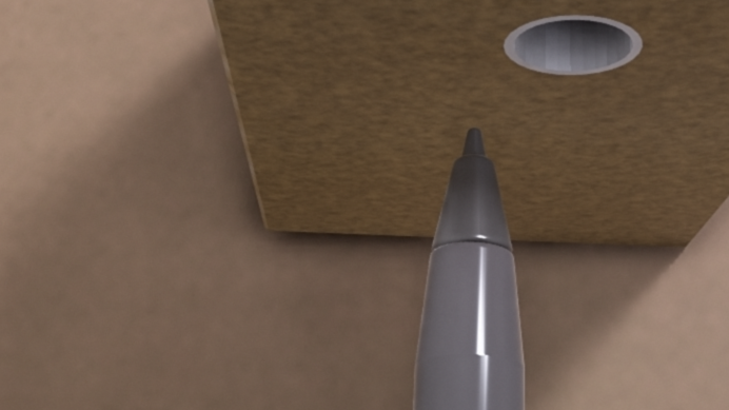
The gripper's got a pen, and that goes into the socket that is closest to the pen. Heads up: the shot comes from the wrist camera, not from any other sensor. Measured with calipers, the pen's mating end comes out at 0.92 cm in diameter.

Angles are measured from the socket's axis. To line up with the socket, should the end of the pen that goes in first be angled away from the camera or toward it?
toward
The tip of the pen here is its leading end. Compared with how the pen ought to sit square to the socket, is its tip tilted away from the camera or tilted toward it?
Away from the camera
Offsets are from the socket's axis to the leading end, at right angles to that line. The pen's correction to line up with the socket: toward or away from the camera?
Toward
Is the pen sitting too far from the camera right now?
Yes
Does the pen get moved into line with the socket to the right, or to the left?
right
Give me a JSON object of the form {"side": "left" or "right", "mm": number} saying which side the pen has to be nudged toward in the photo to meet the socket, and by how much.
{"side": "right", "mm": 8.6}
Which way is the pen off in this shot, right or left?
It's off to the left.
